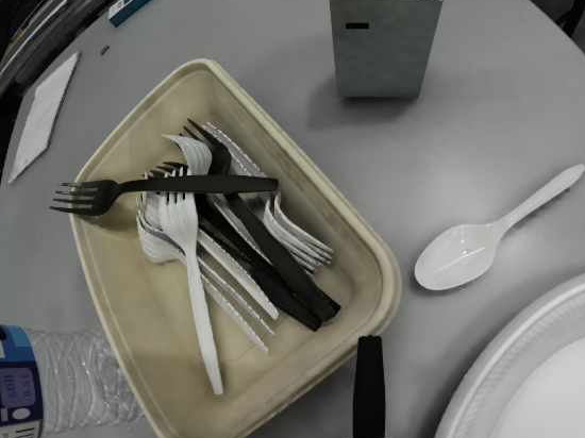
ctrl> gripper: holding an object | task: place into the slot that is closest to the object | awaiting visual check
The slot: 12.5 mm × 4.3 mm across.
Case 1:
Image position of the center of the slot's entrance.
[357, 25]
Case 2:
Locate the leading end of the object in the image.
[369, 334]
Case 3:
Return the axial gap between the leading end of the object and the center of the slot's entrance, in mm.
150.8 mm
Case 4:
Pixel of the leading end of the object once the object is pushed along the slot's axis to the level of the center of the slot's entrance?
[365, 21]
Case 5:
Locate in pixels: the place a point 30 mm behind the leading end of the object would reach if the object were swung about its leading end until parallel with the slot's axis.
[369, 421]
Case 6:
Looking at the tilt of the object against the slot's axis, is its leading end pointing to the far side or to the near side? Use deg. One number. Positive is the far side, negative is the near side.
-12
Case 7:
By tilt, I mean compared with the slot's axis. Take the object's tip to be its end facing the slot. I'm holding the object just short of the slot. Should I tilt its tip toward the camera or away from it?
Away from the camera.
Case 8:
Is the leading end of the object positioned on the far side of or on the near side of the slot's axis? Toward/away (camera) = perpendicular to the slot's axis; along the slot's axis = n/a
Near side
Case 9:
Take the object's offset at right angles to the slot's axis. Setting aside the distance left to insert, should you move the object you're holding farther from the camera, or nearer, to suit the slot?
Farther
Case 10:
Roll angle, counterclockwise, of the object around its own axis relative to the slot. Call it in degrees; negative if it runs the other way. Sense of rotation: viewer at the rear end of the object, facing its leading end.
-2
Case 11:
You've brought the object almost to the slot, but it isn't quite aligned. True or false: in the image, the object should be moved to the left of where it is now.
True
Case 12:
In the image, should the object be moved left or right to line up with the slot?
Left
